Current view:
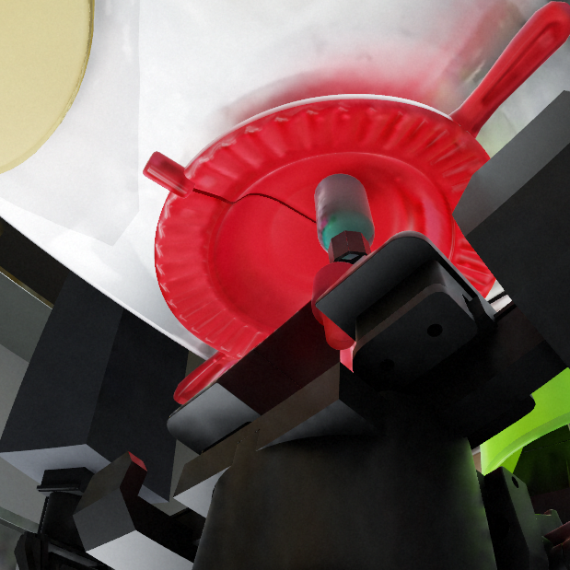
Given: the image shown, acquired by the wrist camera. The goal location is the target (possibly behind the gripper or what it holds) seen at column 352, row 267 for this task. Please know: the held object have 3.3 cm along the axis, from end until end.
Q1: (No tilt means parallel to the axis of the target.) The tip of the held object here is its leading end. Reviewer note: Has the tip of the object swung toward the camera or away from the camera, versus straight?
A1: The tip has swung 11.4° away from the camera.
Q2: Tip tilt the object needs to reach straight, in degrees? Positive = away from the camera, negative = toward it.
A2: -11.4°
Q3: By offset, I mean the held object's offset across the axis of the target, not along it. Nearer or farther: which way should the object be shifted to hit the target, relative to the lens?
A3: Nearer
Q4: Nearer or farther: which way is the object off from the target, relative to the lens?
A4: Farther
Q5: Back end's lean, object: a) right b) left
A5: b
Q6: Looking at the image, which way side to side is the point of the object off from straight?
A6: Right
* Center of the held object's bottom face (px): [341, 284]
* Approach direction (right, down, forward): [-0.04, -0.56, 0.83]
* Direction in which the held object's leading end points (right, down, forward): [0.06, -0.40, 0.91]
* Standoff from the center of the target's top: 6.0 mm
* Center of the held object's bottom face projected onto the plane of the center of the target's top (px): [339, 274]
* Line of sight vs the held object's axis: 32.2 degrees
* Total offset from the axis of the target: 5.7 mm
